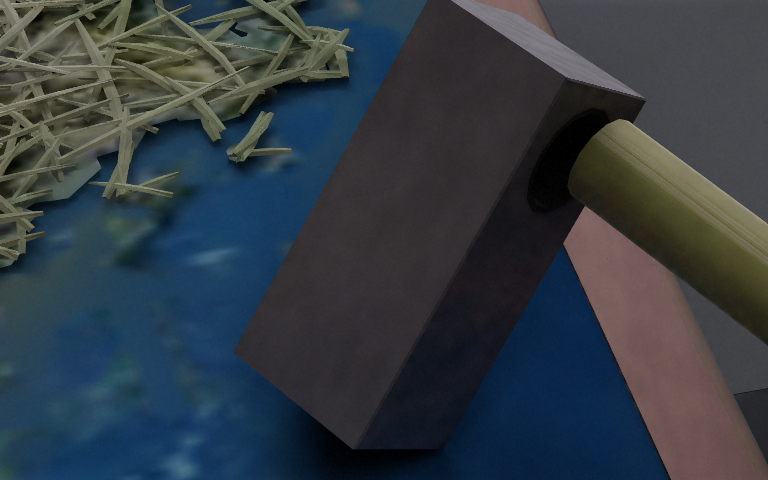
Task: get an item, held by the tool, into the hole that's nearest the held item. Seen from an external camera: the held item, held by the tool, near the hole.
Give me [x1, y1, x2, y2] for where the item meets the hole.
[348, 0, 768, 420]
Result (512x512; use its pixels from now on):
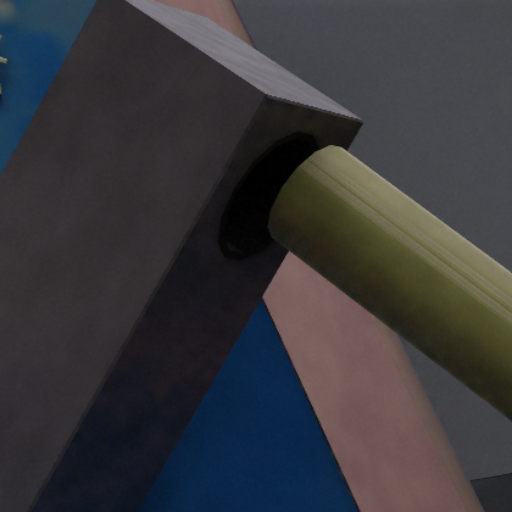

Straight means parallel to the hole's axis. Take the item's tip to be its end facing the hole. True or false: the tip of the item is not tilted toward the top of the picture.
False

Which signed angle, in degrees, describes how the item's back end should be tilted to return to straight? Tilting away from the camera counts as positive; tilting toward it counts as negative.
-2°

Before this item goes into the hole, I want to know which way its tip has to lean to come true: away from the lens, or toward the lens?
Away from the lens

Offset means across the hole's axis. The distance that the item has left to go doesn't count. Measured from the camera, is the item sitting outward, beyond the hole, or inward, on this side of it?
Outward

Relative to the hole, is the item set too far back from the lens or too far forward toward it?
Too far back from the lens, 4.4 mm.

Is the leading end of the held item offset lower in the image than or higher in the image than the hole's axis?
higher
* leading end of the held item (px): (306, 192)
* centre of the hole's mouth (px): (269, 196)
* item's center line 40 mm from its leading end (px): (465, 312)
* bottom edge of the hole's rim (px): (231, 251)
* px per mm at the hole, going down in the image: 5.3
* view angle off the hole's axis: 64°
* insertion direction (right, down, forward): [-0.70, -0.52, 0.48]
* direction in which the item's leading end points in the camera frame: [-0.69, -0.57, 0.45]
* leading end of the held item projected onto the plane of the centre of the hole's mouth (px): (291, 182)
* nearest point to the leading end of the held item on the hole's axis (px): (284, 207)
